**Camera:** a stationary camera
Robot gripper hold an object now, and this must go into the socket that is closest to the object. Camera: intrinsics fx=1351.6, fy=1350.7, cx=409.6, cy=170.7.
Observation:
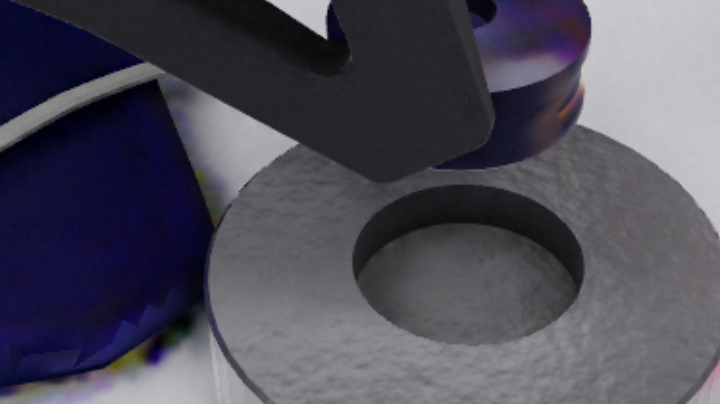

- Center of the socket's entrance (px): (468, 259)
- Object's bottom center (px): (455, 98)
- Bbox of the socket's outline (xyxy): [351, 184, 584, 345]
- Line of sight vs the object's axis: 55 deg
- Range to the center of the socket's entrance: 16.5 cm
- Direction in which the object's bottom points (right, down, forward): [-0.01, 0.78, 0.62]
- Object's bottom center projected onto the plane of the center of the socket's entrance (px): (449, 266)

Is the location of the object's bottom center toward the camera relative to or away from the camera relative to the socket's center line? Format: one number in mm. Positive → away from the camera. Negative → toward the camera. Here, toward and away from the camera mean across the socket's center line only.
-1

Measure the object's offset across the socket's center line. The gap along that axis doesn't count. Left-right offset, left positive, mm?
2 mm

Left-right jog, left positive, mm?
-2 mm

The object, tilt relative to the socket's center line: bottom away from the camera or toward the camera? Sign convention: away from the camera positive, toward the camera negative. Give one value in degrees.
-1
